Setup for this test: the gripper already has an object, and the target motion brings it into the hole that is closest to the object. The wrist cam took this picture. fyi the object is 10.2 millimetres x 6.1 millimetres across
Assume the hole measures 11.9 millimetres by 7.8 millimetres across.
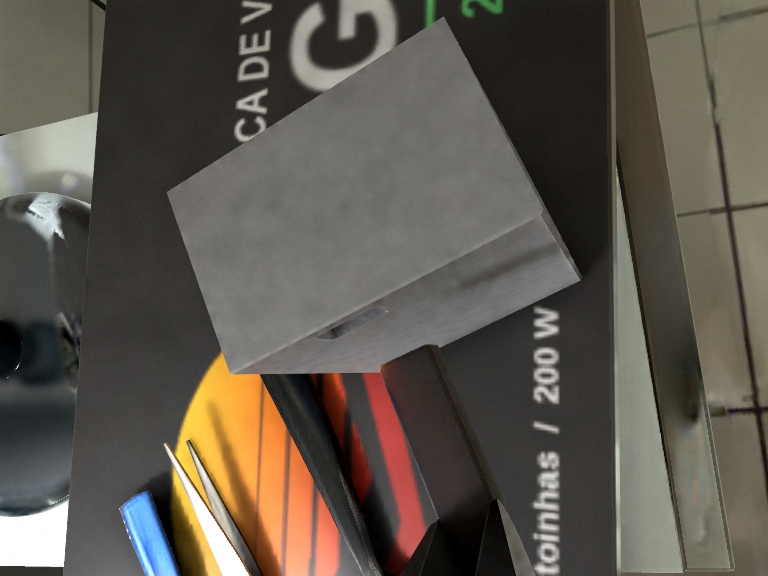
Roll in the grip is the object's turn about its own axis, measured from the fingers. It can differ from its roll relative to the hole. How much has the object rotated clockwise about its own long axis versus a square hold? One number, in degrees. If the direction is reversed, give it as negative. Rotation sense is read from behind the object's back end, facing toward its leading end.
-0.1

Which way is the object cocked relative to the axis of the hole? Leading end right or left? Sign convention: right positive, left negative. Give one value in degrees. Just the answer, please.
1.0

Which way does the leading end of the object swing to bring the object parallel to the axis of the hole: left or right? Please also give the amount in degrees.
1.0° left

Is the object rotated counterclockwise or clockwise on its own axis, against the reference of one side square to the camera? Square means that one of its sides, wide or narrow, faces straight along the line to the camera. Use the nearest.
counterclockwise

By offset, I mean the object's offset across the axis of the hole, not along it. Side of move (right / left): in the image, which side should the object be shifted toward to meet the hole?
Left

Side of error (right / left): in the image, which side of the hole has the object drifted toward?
Right
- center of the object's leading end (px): (407, 354)
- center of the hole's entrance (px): (353, 324)
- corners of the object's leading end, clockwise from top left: (375, 366), (427, 342), (438, 343), (389, 366)
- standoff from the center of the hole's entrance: 8.1 mm
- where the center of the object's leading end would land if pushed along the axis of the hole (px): (389, 312)
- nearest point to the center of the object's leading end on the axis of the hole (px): (370, 367)
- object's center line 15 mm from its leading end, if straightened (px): (442, 436)
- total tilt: 1.1°
